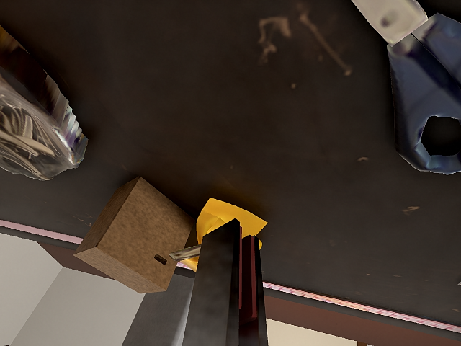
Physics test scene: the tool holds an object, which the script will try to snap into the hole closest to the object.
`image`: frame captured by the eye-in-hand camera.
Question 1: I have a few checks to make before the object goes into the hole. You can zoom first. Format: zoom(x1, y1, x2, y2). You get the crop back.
zoom(130, 220, 230, 320)
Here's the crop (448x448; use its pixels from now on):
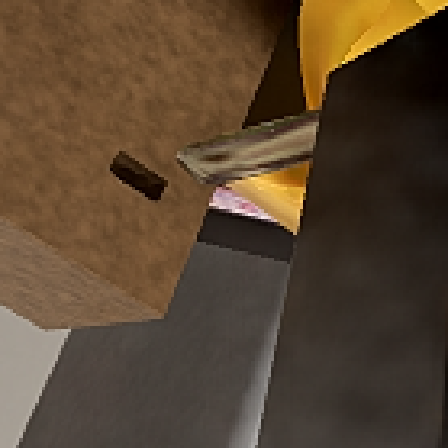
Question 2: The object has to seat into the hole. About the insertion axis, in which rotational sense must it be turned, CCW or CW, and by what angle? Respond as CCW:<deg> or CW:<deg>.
CCW:12
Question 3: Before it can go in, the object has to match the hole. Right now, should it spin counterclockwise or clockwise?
counterclockwise
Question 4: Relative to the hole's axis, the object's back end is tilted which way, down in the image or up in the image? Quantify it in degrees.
Up, 1°
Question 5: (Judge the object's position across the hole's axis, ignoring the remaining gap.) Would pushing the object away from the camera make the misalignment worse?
Yes
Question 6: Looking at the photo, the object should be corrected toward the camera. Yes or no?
Yes
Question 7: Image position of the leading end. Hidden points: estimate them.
(187,168)
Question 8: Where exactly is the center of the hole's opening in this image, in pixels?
(138,176)
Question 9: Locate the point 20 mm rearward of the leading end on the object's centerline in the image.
(282,145)
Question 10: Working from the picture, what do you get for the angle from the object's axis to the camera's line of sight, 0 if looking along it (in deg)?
37°
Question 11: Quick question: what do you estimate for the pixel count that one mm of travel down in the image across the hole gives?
7.4
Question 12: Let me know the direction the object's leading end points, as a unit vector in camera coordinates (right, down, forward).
[-0.72, 0.31, 0.61]
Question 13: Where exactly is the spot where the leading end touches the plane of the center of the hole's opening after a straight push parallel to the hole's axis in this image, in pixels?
(148,177)
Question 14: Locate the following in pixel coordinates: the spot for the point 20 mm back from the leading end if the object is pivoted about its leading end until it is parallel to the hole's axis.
(280,148)
